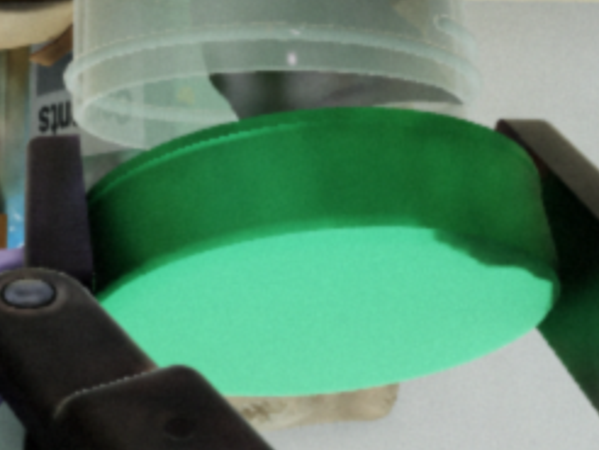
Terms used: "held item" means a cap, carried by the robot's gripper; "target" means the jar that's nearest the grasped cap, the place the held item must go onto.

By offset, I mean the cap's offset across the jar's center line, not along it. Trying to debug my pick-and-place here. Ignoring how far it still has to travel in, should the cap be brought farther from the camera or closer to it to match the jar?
Closer
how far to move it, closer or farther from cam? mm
closer, 2.9 mm
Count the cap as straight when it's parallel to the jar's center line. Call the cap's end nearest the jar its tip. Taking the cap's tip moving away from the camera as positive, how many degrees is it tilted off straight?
15°
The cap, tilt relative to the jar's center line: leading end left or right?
Left
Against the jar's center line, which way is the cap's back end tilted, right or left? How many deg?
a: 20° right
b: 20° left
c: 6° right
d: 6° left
c
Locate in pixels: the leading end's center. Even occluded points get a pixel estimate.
(300, 220)
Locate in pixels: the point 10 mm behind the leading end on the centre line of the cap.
(313, 296)
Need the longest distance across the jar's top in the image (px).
405 px
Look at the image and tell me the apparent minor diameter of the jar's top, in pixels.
90 px
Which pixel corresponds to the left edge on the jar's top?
(73, 124)
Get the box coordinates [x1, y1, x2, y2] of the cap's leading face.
[72, 107, 538, 304]
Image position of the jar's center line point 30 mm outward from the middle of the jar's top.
(280, 364)
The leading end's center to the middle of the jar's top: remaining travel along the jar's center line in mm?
12.5 mm
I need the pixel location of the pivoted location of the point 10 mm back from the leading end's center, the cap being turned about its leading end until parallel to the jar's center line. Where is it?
(305, 301)
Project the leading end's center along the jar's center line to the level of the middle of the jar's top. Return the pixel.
(295, 124)
